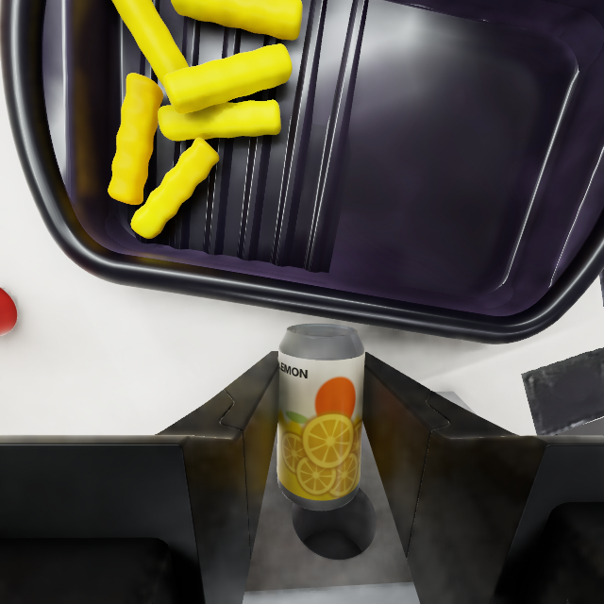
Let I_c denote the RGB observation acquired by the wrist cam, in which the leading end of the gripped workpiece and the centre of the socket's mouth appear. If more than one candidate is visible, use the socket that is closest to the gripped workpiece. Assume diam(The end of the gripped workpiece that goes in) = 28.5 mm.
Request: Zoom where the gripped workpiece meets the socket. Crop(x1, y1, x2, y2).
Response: crop(140, 270, 470, 600)
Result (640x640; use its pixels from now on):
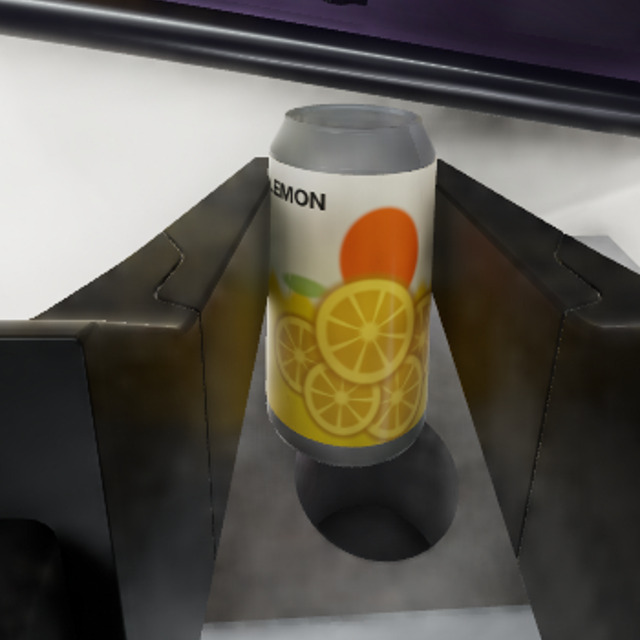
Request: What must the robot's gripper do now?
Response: Swing the gripped workpiece's tail end 10 degrees toward the camera, pivoting on its leading end. Shift the gripped workpiece 5.7 mm right and 2.1 mm toward the camera. Then push it straight in.
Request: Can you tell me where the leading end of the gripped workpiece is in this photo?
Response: (345, 406)
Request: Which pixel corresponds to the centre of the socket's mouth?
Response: (375, 470)
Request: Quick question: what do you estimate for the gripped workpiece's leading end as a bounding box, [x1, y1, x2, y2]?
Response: [266, 358, 425, 470]
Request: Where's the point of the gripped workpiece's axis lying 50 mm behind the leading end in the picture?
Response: (352, 130)
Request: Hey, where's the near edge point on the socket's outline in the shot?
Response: (374, 561)
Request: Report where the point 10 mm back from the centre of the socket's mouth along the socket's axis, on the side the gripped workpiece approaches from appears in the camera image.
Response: (377, 425)
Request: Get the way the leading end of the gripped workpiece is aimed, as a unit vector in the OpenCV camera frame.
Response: [-0.02, 1.00, 0.09]
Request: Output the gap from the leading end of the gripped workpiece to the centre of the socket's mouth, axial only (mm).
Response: 11.1 mm
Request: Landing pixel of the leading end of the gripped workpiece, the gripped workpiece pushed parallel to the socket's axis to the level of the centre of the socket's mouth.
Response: (344, 455)
